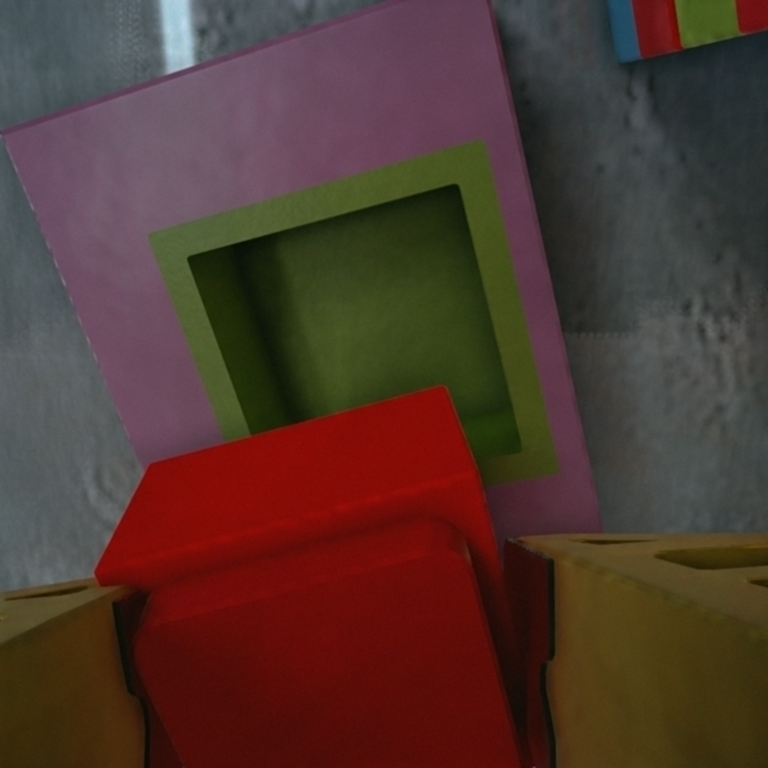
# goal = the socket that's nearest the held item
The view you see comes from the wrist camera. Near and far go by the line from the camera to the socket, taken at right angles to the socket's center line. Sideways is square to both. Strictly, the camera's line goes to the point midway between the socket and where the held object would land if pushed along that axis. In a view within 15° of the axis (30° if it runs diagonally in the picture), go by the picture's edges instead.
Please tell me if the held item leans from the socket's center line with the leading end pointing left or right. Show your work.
Leading end at (338, 551)
20 mm back along its center line: (338, 683)
If it were straight, that would be at (290, 684)
The difference has a component of 43.2 px right
At about 11.87 px/mm, that's 43.2 / 11.87 = 3.6 mm
Its tail end leans asin(3.6 / 20) = 10° that way, so its leading end points left
Final answer: left
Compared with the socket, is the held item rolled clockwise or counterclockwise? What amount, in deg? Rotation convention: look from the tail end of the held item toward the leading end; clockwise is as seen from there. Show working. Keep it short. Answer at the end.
Across its leading end, its midline runs from (199, 587) to (478, 514)
Matched to the socket, that would run from (200, 589) to (478, 512)
So it's rolled about 1° clockwise
Final answer: clockwise, 1°
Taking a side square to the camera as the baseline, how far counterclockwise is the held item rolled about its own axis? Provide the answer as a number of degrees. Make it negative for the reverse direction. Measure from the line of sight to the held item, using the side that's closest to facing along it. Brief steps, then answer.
Across its leading end, its midline runs from (199, 587) to (478, 514)
Square to the camera, that would run from (191, 553) to (481, 549)
So it's rolled about 16° counterclockwise
Final answer: 16
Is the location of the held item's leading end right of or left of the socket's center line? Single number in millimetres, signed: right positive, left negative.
6.7
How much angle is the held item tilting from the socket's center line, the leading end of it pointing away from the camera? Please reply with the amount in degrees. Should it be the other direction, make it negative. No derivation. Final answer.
5
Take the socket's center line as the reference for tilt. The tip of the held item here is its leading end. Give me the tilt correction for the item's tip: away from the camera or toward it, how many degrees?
Toward the camera, 5°
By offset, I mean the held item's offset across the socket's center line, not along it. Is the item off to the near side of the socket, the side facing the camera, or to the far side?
far
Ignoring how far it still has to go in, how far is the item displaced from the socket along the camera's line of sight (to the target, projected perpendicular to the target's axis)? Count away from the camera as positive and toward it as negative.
+16.5 mm
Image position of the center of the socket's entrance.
(357, 355)
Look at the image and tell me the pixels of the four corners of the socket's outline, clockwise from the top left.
(185, 256), (458, 182), (523, 452), (273, 498)
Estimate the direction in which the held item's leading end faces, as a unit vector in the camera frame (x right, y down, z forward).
[-0.06, -0.35, 0.93]
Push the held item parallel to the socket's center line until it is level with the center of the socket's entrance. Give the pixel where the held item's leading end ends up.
(359, 490)
